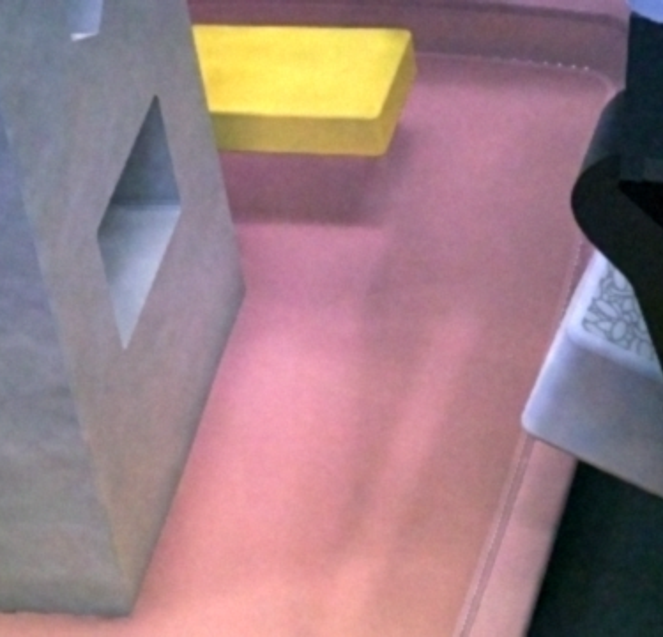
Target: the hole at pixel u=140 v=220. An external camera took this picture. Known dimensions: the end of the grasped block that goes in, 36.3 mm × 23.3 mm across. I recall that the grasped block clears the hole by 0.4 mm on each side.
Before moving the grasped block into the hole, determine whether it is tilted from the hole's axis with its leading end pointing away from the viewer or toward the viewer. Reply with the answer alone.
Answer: Toward

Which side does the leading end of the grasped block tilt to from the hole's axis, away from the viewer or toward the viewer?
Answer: Toward

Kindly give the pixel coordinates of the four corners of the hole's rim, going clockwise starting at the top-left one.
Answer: (156, 90), (182, 208), (124, 353), (95, 233)

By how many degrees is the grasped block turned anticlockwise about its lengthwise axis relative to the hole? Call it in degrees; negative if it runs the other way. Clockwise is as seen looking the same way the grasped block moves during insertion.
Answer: 0

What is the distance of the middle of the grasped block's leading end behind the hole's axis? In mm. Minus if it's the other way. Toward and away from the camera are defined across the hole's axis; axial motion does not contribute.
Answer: -14.7

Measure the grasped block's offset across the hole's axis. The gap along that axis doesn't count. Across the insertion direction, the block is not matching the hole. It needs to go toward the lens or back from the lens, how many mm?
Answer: Back from the lens, 14.7 mm.

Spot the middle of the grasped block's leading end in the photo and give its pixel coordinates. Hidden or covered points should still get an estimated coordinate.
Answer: (570, 306)

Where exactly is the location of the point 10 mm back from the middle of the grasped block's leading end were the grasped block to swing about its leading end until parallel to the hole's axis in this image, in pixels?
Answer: (636, 308)

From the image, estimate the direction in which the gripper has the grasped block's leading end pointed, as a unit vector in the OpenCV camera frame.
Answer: [-0.91, -0.41, 0.06]

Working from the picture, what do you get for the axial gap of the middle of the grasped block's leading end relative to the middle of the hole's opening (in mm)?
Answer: 72.5 mm

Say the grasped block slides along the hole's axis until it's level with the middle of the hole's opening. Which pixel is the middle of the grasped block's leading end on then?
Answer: (109, 294)

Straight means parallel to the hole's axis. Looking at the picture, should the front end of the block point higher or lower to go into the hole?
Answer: lower

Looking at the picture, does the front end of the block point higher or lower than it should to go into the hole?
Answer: higher

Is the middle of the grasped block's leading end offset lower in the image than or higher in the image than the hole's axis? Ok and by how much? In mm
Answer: Lower, 11.8 mm

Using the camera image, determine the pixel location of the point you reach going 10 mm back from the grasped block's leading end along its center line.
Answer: (631, 334)
